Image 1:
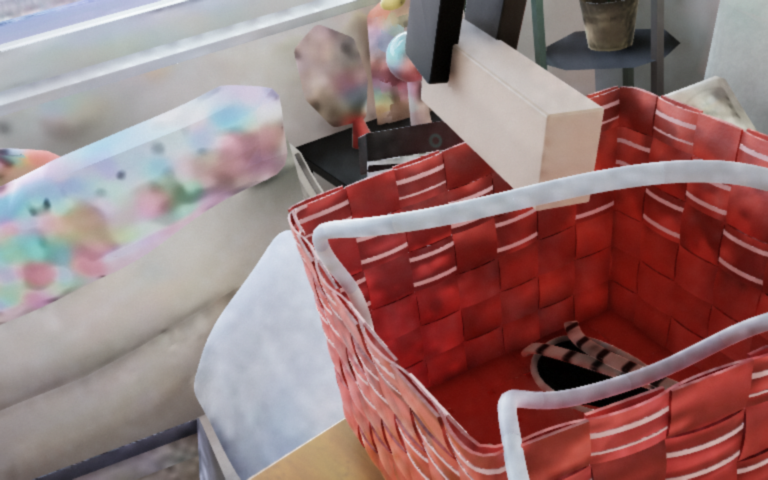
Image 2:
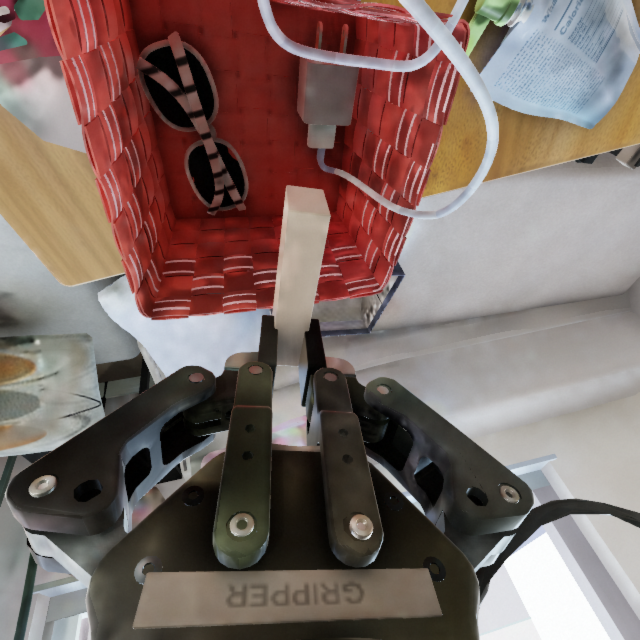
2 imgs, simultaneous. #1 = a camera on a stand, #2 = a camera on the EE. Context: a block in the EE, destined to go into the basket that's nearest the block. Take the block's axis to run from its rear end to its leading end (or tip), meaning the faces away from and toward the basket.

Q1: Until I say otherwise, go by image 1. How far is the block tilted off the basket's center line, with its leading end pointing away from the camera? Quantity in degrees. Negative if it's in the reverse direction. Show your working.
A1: Leading end at (494, 145)
20 mm back along its center line: (500, 76)
If it were straight, that would be at (487, 76)
The difference has a component of 0.3 px closer to the camera
At about 1.26 px/mm, that's 0.3 / 1.26 = 0.2 mm
Its rear end leans asin(0.2 / 20) = 1° that way, so its leading end points farther from the camera
=> 1
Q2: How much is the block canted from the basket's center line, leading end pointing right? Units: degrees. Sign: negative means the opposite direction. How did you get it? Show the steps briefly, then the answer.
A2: Leading end at (494, 145)
20 mm back along its center line: (500, 76)
If it were straight, that would be at (487, 76)
The difference has a component of 13.8 px right
At about 3.81 px/mm, that's 13.8 / 3.81 = 3.6 mm
Its rear end leans asin(3.6 / 20) = 10° that way, so its leading end points left
=> -10
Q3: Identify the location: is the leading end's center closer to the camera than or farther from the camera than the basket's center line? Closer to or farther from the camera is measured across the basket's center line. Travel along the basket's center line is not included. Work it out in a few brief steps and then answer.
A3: Image 1: leading end at (494, 145), basket at (577, 237)
Image 2: leading end at (293, 269), basket at (276, 188)
Let g be the gap along the axis, d the offset away from image 1's camera, and s the offset to the right in image 1
s ≈ -19.8 mm
In image 1 it looks 26.9 mm out along the axis: 0.86 g + 0.51 d + 0.03 s = 26.9
In image 2 it looks -4.5 mm across the axis (right is positive): -0.77 d - 0.64 s = -4.5
Solving: g = 18.7 mm, d = 22.3 mm
=> Farther
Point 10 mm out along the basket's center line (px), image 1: (575, 203)
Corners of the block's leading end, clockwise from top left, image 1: (420, 100), (463, 94), (590, 202), (536, 212)
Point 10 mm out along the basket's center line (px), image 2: (280, 199)
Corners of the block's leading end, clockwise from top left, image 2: (286, 184), (323, 189), (299, 332), (270, 330)
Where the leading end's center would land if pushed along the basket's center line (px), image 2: (286, 245)
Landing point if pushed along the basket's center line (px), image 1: (501, 204)
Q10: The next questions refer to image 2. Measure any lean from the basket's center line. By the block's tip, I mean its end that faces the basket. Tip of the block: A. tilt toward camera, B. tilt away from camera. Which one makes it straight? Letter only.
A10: A
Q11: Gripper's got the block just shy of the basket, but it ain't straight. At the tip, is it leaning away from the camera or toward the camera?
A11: Away
